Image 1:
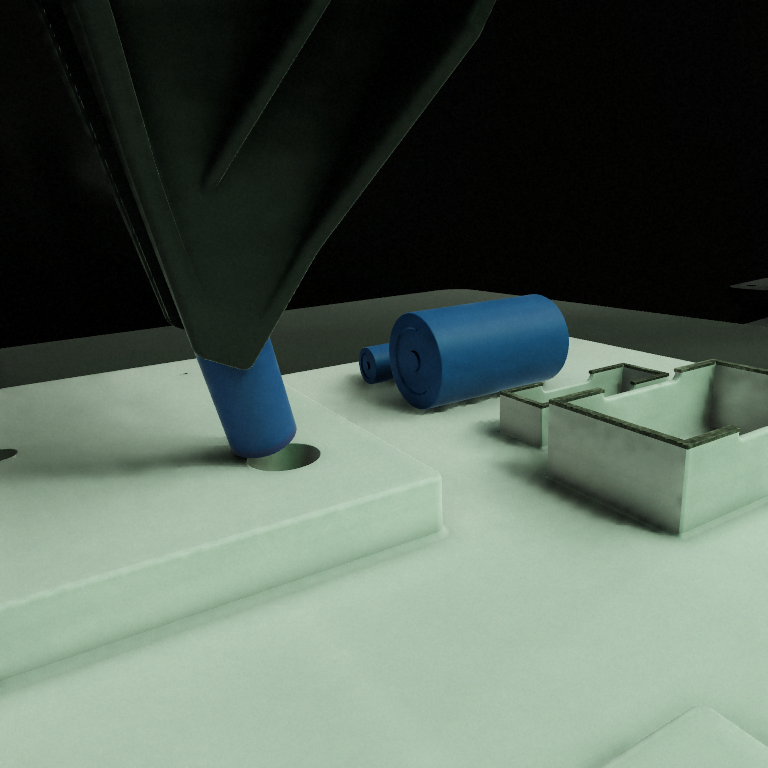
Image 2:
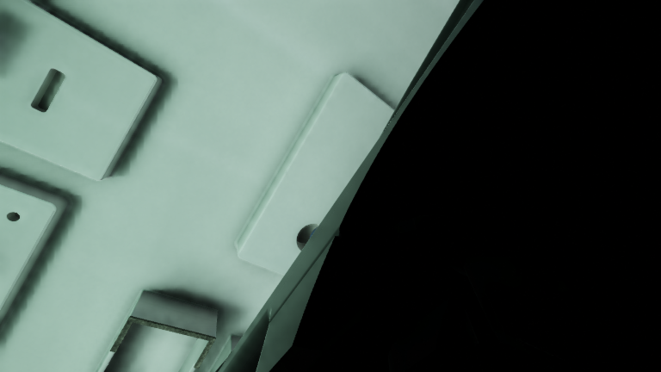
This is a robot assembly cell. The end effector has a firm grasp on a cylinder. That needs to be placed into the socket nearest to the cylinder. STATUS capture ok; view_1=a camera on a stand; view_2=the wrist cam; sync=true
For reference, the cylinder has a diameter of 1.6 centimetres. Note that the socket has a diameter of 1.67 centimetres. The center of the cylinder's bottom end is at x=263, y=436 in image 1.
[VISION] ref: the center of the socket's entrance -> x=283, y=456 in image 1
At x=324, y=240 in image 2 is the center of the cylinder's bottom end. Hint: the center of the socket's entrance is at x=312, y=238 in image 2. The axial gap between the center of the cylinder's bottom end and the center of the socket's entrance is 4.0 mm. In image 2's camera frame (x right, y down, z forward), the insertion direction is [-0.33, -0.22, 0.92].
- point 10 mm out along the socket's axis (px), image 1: x=280, y=415
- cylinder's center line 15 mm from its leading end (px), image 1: x=246, y=385
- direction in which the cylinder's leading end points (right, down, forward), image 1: [0.16, 0.81, 0.56]
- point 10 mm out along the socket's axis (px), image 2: x=317, y=246
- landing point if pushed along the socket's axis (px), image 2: x=321, y=237
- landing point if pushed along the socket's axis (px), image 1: x=265, y=453
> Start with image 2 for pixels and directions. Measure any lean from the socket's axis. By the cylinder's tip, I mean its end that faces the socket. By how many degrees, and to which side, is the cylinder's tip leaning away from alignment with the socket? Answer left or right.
2.6 degrees, right
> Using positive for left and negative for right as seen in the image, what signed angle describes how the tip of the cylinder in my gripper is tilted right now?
-2.6°
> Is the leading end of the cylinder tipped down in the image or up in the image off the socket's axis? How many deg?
down, 19.6 degrees
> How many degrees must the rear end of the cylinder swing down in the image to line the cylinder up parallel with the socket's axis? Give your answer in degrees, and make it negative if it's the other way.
19.6
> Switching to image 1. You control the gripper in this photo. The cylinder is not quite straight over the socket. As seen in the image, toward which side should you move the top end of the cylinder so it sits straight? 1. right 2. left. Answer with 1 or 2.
1
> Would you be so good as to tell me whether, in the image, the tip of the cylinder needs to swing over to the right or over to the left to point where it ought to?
It needs to swing 10.0° over to the left.
